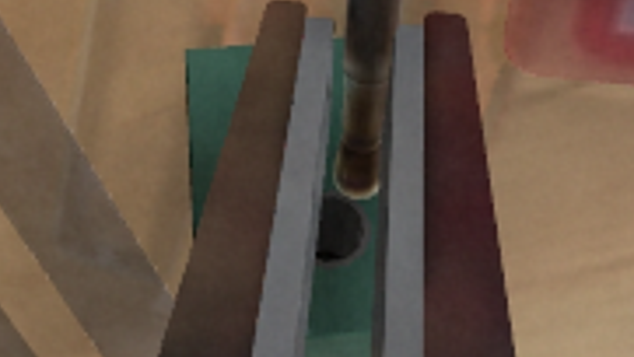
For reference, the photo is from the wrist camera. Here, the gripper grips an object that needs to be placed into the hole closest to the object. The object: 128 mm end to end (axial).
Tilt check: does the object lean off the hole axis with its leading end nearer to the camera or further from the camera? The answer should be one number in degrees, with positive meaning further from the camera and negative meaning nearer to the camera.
-11
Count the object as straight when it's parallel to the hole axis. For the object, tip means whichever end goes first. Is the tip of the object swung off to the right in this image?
Yes.
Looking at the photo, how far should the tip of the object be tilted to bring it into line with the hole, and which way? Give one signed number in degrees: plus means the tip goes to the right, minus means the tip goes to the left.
-2°
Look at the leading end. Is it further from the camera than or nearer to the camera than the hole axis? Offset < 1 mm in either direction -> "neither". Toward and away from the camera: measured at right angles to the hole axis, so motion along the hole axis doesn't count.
Further
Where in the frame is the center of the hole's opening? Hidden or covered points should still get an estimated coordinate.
[329, 228]
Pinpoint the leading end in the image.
[357, 180]
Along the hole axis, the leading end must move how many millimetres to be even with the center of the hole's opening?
9.7 mm
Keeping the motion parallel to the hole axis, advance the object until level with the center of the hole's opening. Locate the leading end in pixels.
[351, 216]
